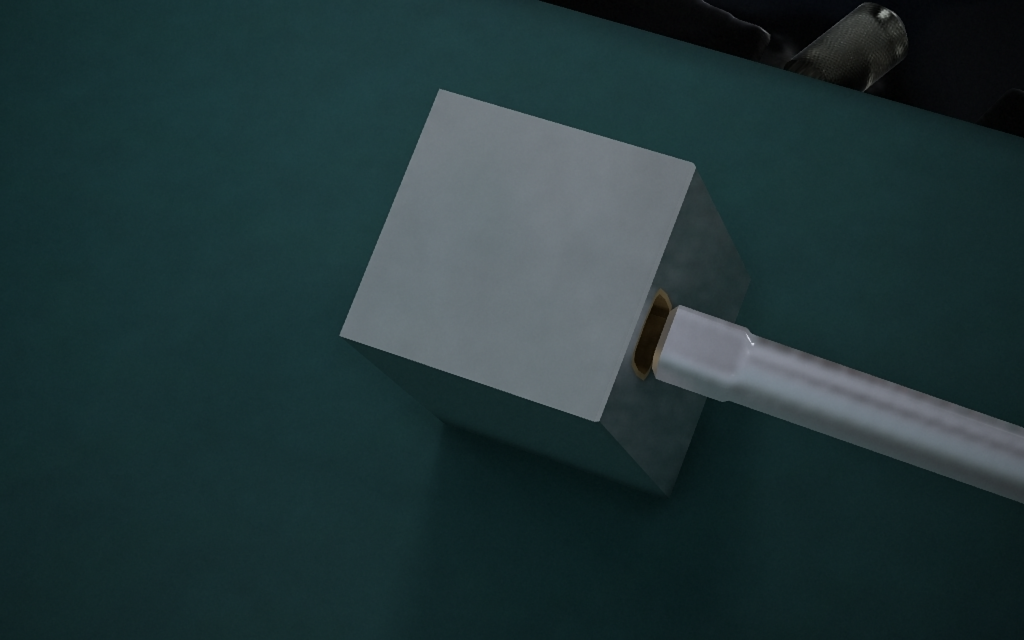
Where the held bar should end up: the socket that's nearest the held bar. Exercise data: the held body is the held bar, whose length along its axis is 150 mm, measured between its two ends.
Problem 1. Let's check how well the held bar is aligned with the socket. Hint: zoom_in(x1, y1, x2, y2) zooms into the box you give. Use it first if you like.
zoom_in(560, 180, 830, 450)
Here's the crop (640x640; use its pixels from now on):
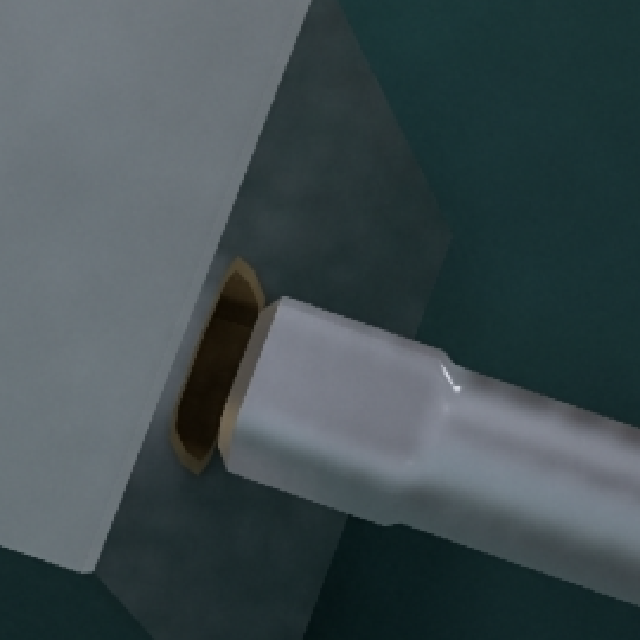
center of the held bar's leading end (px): (239, 378)
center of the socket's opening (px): (218, 366)
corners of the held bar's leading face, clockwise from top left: (268, 284), (262, 333), (211, 471), (215, 426)
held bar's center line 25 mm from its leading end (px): (637, 516)
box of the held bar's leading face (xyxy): [211, 284, 268, 471]
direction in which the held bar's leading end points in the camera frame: [-0.94, -0.33, 0.13]
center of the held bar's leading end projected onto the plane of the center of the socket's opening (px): (218, 371)

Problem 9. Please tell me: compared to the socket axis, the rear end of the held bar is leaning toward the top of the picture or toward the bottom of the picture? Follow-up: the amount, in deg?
down, 1°

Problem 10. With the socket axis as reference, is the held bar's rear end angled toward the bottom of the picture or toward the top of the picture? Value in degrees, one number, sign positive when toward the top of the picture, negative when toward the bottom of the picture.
-1

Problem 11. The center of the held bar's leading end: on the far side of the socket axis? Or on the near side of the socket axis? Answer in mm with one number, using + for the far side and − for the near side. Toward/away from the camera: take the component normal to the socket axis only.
+0.4

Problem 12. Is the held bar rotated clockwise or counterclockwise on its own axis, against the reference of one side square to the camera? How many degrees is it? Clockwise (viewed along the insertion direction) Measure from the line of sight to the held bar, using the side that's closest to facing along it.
clockwise, 17°

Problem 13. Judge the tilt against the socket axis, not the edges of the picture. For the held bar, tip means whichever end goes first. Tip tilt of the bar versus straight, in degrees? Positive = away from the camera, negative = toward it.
-11°
